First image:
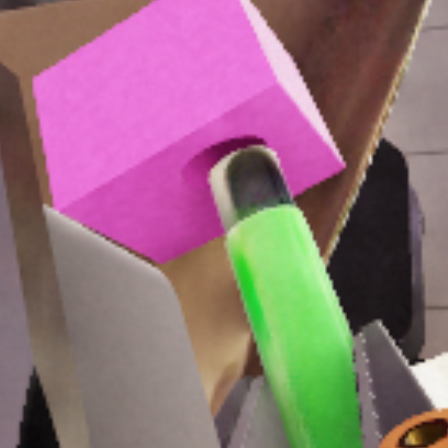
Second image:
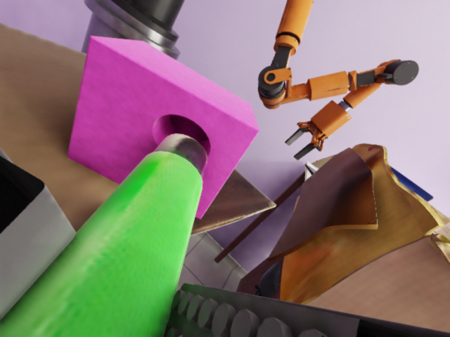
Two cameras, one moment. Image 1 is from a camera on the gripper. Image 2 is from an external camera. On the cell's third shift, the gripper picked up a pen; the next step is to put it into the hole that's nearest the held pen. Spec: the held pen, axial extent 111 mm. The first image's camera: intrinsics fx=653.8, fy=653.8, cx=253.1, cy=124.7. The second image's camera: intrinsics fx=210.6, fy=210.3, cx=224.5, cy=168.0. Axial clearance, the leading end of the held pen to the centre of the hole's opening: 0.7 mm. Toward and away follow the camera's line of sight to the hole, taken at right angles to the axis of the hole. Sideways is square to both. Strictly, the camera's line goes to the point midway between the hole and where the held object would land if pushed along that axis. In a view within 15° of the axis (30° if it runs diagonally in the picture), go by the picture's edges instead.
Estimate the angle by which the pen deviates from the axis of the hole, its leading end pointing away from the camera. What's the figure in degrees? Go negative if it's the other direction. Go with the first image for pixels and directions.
+1
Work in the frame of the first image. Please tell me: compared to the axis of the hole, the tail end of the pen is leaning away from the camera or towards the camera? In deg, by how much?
1° towards
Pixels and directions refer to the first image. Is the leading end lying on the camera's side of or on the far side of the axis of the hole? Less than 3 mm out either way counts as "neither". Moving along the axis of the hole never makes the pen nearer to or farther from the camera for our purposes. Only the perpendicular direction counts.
neither
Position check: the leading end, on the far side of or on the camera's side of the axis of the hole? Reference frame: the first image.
far side
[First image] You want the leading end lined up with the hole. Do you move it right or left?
left
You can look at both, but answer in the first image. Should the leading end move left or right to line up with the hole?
left
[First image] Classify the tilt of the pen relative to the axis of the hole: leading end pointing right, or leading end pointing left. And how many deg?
1° right
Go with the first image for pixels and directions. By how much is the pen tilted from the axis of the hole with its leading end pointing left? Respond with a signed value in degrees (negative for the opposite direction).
-1
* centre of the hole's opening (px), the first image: (224, 162)
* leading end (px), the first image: (240, 162)
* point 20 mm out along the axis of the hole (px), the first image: (247, 226)
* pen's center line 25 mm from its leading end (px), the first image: (268, 242)
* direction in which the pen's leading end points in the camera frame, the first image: [-0.29, -0.75, 0.59]
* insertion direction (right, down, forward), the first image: [-0.32, -0.75, 0.58]
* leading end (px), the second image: (186, 150)
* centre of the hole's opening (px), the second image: (181, 140)
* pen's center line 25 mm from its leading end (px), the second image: (169, 182)
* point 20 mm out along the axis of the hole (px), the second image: (168, 163)
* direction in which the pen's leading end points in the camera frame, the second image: [0.05, -0.47, 0.88]
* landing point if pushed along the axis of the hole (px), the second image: (186, 149)
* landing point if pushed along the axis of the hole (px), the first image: (239, 160)
